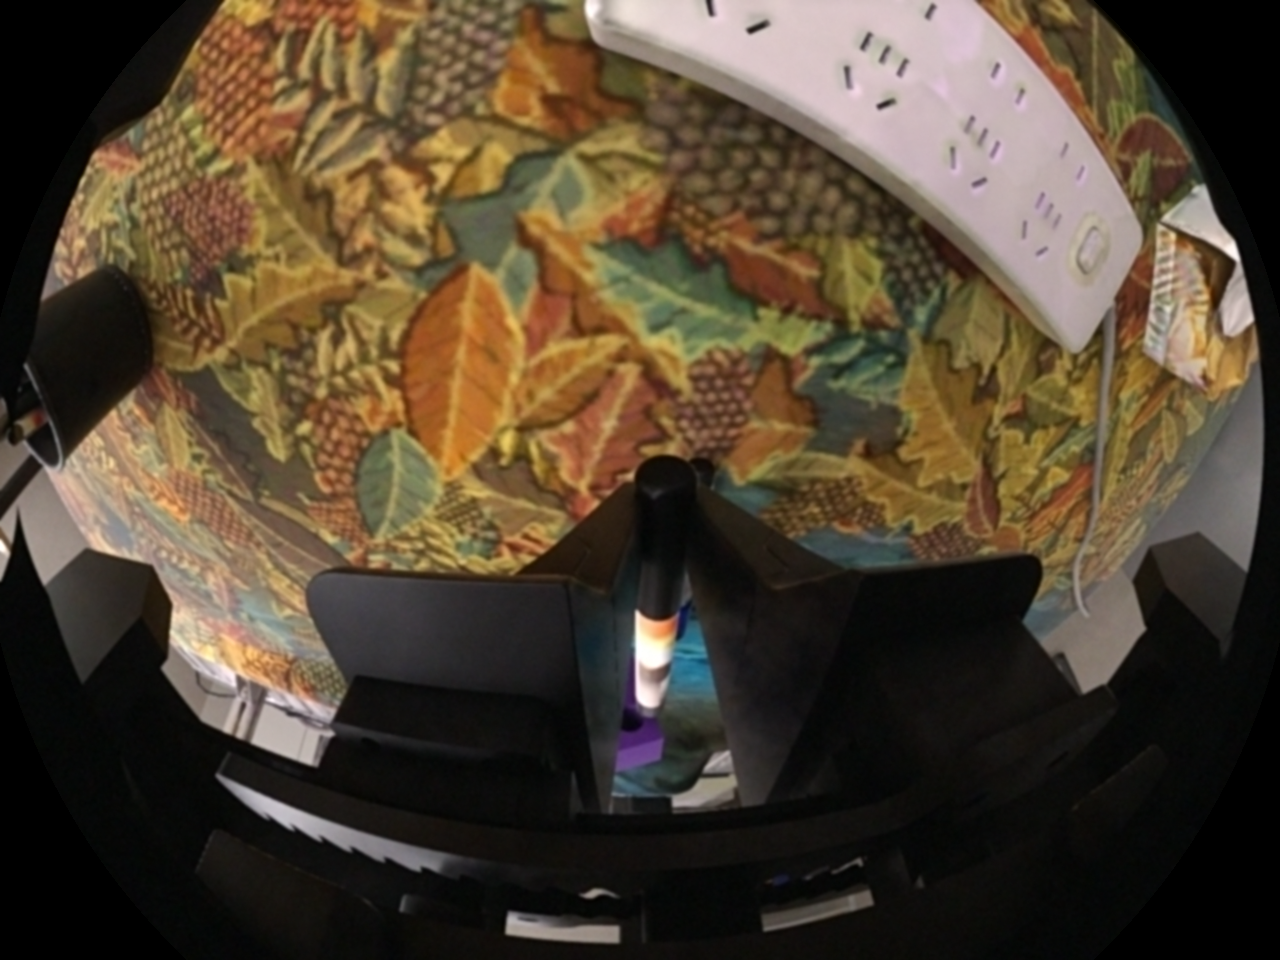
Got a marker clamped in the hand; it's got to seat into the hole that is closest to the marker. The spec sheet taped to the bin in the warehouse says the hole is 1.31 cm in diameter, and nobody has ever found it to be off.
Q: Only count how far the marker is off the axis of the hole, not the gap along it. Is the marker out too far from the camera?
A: Yes
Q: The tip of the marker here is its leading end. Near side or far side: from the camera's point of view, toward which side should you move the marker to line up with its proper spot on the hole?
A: Near side
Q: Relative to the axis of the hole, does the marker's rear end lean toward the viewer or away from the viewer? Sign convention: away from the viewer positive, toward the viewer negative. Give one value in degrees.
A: -1
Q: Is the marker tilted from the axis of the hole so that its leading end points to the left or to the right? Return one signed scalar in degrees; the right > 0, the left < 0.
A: 0
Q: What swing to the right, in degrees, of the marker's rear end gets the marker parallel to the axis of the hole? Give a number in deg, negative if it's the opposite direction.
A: 0
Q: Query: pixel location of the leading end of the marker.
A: (650, 706)
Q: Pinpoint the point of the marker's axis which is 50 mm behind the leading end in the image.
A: (653, 657)
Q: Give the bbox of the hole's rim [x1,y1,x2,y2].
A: [614, 704, 644, 731]
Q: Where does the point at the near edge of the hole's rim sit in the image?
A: (629, 731)
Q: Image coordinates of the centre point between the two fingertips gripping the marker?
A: (657, 502)
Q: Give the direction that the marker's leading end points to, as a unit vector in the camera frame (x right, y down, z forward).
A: [-0.01, 0.75, 0.66]
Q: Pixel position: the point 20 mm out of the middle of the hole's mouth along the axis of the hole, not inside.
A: (628, 701)
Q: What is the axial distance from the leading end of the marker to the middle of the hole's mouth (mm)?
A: 1.9 mm
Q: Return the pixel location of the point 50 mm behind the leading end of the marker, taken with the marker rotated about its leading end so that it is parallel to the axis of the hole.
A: (652, 654)
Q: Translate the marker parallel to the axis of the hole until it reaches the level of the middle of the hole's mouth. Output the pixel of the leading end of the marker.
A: (650, 707)
